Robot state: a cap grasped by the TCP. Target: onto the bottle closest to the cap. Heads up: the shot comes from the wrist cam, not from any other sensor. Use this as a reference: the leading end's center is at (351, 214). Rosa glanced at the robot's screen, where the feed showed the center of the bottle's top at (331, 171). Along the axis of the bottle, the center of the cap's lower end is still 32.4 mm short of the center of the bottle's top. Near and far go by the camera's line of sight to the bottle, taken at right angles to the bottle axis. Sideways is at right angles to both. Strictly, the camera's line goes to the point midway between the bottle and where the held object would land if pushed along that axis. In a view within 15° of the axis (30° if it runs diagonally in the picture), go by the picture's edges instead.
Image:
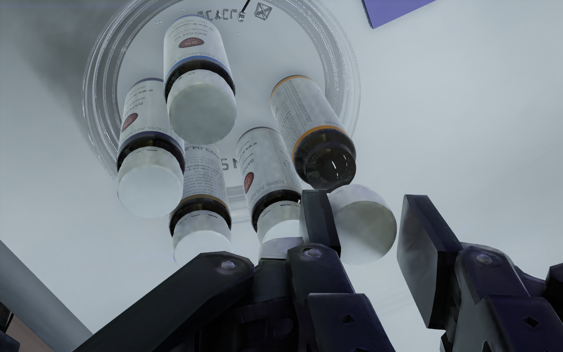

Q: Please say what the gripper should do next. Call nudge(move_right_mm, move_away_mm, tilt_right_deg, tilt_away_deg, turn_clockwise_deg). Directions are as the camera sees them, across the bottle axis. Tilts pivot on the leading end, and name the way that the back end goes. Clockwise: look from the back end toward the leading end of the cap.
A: nudge(0.6, 3.9, -1, 10, 0)
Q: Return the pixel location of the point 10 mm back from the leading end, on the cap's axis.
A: (358, 228)
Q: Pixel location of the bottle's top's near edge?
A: (322, 152)
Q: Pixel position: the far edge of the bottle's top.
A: (341, 190)
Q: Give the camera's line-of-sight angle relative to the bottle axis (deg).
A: 33.4°
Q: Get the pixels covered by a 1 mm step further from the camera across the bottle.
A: 2.3
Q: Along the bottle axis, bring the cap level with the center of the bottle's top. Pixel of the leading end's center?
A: (326, 164)
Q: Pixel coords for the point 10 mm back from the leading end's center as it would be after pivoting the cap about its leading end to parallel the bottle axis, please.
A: (360, 233)
